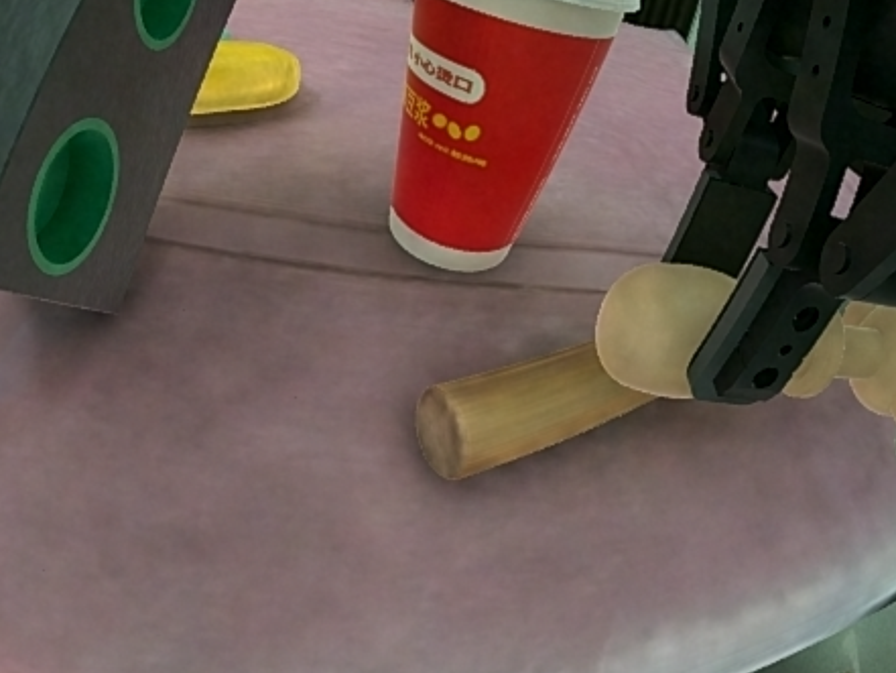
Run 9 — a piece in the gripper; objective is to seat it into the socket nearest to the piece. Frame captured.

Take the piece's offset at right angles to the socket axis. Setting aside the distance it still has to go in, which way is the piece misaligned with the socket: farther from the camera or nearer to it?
Farther
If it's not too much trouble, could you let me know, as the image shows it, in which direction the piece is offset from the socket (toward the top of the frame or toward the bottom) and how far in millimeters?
Toward the top of the frame, 5.3 mm
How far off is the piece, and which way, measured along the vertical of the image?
5.3 mm toward the top
